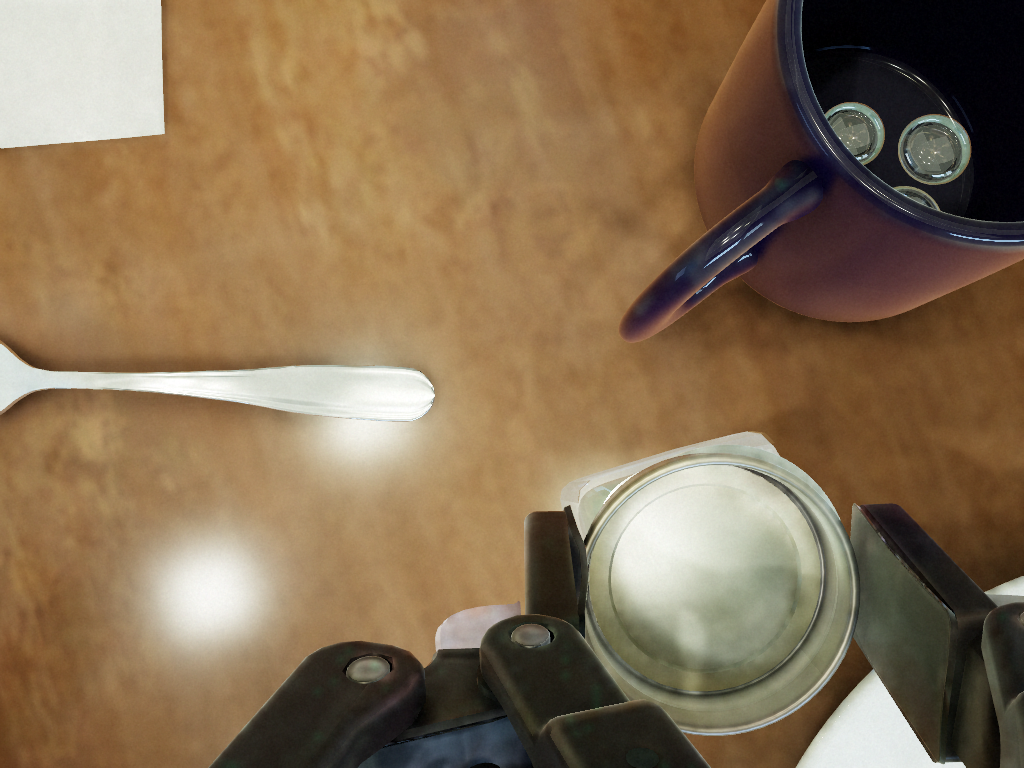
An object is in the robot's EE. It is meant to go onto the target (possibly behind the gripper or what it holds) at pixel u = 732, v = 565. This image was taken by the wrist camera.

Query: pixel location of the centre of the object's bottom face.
[703, 576]
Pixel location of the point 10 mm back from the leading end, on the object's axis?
[715, 594]
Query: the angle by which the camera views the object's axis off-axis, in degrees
19.1
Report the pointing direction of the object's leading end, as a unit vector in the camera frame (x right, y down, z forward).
[-0.01, -0.10, 0.99]
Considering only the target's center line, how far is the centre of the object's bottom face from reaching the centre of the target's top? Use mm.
Unclear when looking along the axis: about 2 to 21 mm. A look from the side would help.
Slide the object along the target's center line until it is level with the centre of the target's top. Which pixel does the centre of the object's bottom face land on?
[696, 573]
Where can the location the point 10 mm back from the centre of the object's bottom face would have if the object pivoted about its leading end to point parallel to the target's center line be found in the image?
[715, 581]
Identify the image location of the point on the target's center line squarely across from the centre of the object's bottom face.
[739, 567]
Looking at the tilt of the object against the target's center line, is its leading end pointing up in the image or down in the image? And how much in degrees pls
11.4 degrees up
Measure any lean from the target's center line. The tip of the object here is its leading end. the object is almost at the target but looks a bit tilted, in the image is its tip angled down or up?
its tip is angled up.
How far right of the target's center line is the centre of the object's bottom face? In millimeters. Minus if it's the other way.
-5.9
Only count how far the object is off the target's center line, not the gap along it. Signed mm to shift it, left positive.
-5.9 mm
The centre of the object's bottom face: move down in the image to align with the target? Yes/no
No
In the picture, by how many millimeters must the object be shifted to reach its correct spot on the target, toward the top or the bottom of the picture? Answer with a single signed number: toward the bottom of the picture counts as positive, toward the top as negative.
-1.4 mm
